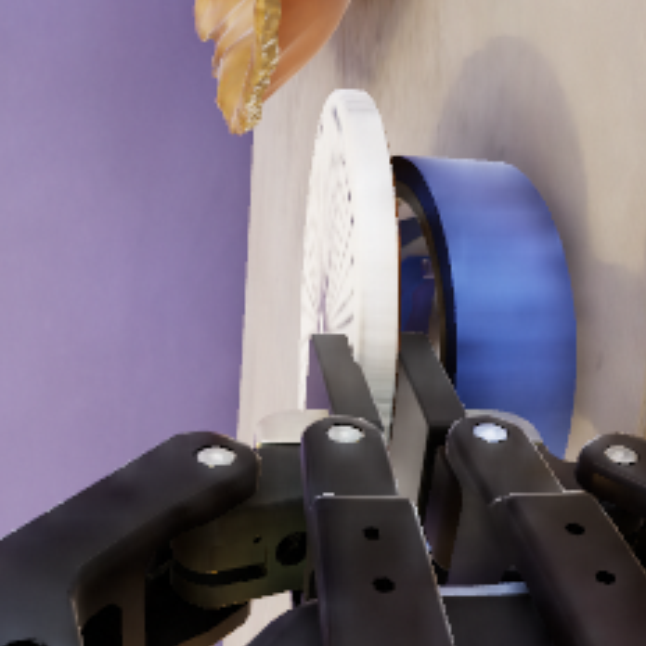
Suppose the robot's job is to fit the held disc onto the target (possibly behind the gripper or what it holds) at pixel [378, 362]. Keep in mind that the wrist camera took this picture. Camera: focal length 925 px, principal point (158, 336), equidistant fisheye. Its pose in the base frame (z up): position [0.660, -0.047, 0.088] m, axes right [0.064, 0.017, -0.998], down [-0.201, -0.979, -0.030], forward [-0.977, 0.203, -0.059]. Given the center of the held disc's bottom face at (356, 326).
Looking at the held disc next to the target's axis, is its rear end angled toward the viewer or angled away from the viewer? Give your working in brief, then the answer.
If it were straight, the held disc would be seen about 74° from end-on
It's seen about 81° from end-on
Its rear end leans 81 - 74 = 7° away from the viewer, so its leading end points toward the viewer
Answer: away
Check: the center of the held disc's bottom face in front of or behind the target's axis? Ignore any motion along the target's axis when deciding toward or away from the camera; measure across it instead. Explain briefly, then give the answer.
Leading end at (356, 326), target at (378, 362)
Gap along the axis ≈ 6.6 mm
Pushed straight on, it lands at (384, 327)
Its miss has a component of 5.5 px toward the viewer
Scale that way ≈ 1.3 px/mm
Offset = 5.5 / 1.3 = 4.2 mm
Answer: in front
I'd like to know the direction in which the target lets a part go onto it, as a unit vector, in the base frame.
[0.00, 0.00, -1.00]
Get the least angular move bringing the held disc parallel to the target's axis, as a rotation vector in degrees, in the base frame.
[1, 7, 0]
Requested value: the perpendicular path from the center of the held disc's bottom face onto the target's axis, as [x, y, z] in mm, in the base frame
[-5.8, -6.9, 0.0]
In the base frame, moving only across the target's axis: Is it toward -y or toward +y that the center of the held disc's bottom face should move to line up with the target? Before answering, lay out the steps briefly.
Move toward the bottom of the picture ≈ 7.9 mm, along [-0.20, -0.98, 0.00]
Move away from the viewer ≈ 4.2 mm, along [-0.98, 0.20, 0.00]
y: 7.9 × -0.98 + 4.2 × 0.2 = -6.9 mm
Answer: -y
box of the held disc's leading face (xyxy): [327, 92, 404, 562]
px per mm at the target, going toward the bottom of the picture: 4.4
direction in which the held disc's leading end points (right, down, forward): [1.00, 0.03, -0.06]
